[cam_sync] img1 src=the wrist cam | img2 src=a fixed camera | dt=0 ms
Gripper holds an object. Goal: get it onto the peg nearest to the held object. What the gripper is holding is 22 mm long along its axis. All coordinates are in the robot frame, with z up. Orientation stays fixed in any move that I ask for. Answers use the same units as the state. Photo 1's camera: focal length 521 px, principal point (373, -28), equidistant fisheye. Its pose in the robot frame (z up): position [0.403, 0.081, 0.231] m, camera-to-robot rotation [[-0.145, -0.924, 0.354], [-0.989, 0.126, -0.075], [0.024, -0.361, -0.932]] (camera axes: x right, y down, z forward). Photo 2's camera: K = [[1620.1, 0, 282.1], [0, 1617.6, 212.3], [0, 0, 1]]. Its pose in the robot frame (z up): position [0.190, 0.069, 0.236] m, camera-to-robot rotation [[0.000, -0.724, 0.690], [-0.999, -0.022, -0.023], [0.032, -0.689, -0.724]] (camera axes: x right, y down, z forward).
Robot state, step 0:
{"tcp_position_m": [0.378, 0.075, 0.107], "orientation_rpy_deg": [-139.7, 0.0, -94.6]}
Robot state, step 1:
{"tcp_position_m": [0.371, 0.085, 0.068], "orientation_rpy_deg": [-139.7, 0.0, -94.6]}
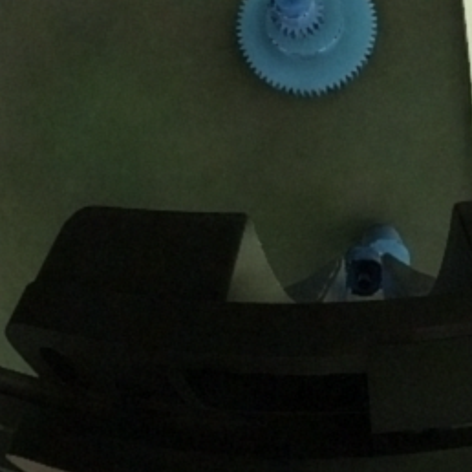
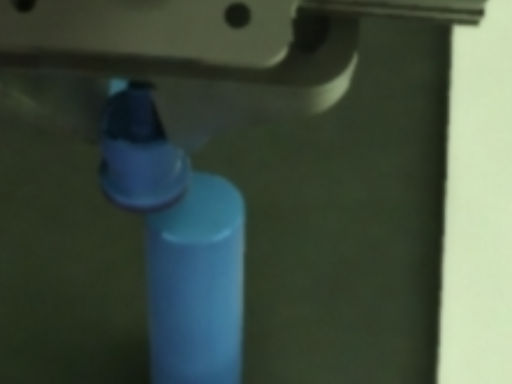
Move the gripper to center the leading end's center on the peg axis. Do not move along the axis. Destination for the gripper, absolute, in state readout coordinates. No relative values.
[0.370, 0.077, 0.068]
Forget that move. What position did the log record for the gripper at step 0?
[0.378, 0.075, 0.107]
